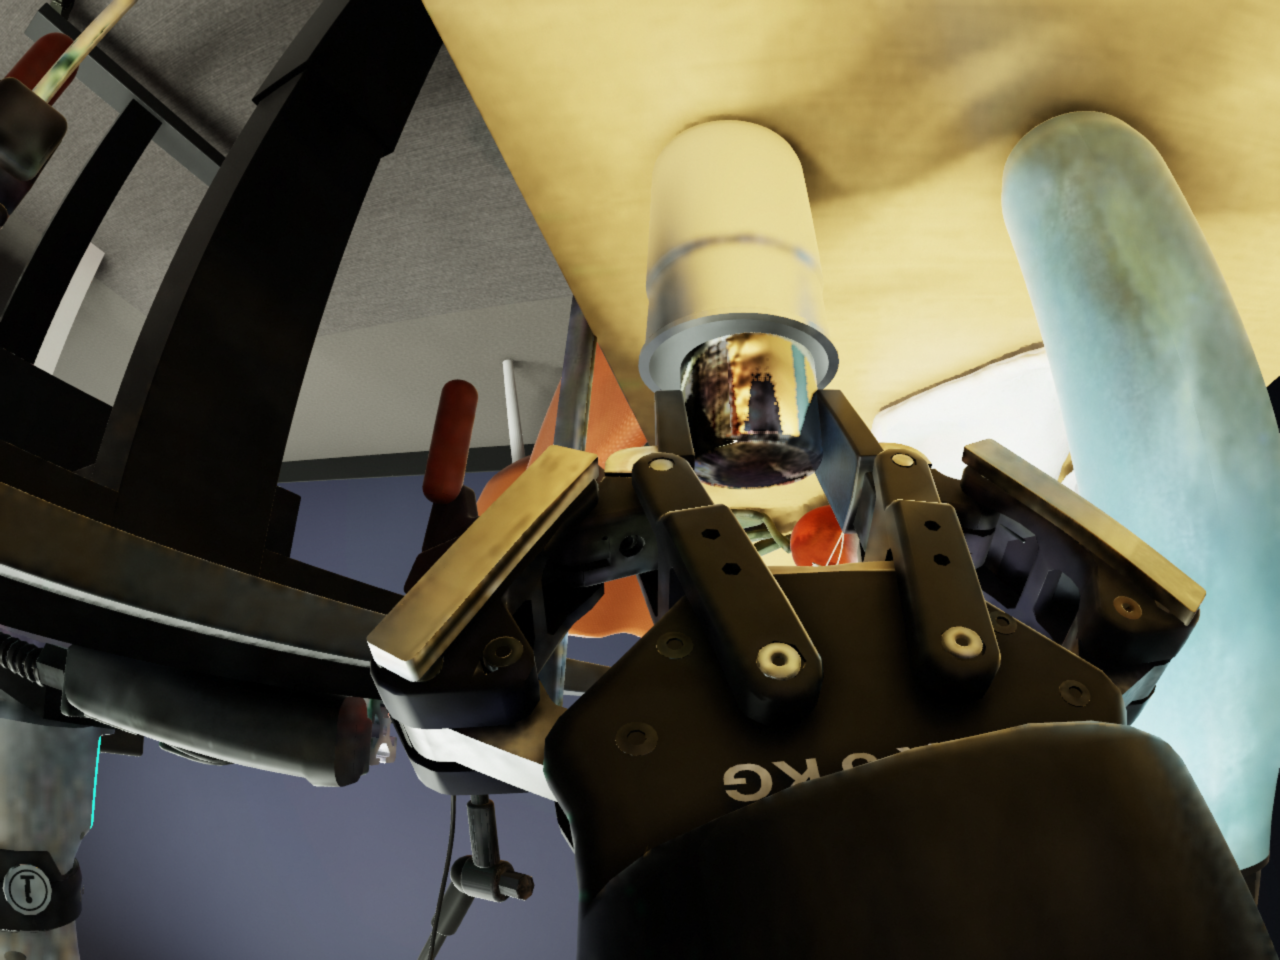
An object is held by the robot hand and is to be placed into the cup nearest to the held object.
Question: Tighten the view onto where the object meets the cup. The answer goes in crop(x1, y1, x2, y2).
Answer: crop(560, 250, 930, 620)
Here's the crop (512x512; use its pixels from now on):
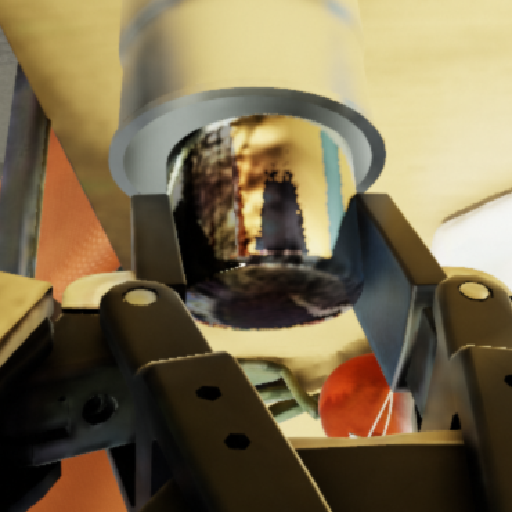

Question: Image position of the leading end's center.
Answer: (259, 161)

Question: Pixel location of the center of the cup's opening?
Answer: (247, 162)

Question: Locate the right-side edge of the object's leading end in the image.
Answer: (351, 157)

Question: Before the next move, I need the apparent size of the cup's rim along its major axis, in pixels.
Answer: 246 px

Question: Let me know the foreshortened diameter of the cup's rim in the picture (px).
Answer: 125 px

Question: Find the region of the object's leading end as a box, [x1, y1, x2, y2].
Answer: [166, 110, 351, 203]

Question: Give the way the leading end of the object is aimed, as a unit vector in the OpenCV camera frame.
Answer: [0.02, -0.94, 0.34]

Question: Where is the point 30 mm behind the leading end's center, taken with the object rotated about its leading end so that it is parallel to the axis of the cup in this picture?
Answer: (264, 300)

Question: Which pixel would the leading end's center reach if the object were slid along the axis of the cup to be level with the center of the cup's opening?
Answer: (258, 149)

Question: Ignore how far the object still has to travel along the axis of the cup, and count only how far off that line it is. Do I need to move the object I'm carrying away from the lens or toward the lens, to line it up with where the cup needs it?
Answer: I need to move it away from the lens.

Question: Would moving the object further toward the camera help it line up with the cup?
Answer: No

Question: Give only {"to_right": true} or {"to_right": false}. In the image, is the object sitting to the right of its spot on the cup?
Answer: {"to_right": true}
